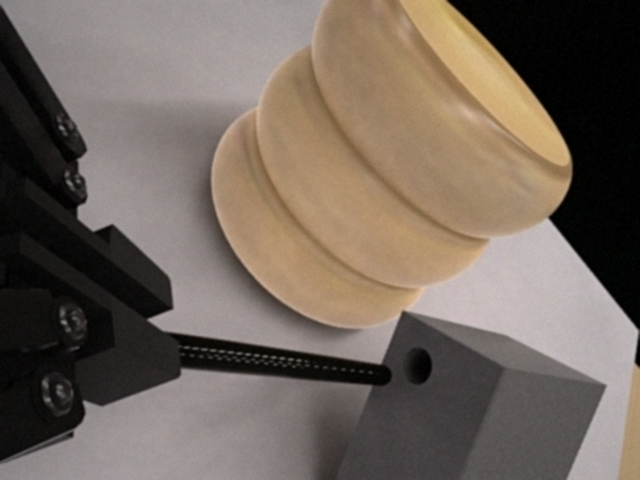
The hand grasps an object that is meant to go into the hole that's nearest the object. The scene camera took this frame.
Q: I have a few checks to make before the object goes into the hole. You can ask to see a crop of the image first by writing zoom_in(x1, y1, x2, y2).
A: zoom_in(320, 290, 470, 440)
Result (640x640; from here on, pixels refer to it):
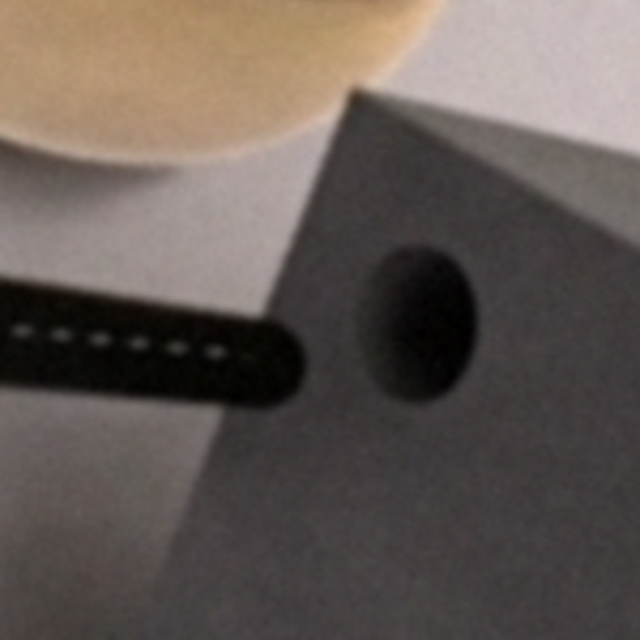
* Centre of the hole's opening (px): (415, 323)
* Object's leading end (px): (292, 367)
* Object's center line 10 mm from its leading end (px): (179, 353)
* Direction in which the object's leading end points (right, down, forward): [0.75, 0.24, 0.61]
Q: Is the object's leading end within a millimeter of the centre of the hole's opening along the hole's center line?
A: No
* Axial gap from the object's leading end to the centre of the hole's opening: 3.8 mm
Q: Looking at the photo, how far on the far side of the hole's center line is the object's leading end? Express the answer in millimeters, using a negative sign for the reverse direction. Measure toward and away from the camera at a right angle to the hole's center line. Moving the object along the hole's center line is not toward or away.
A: +6.3
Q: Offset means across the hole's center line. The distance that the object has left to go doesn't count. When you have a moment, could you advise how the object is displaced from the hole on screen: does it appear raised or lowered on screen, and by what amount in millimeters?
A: Lowered, 3.6 mm
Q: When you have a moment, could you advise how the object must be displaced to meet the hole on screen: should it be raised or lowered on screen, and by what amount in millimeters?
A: Raised, 3.6 mm
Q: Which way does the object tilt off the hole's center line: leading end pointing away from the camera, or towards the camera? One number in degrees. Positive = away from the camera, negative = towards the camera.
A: +1
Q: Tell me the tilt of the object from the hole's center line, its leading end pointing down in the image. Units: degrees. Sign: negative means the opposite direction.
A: 0
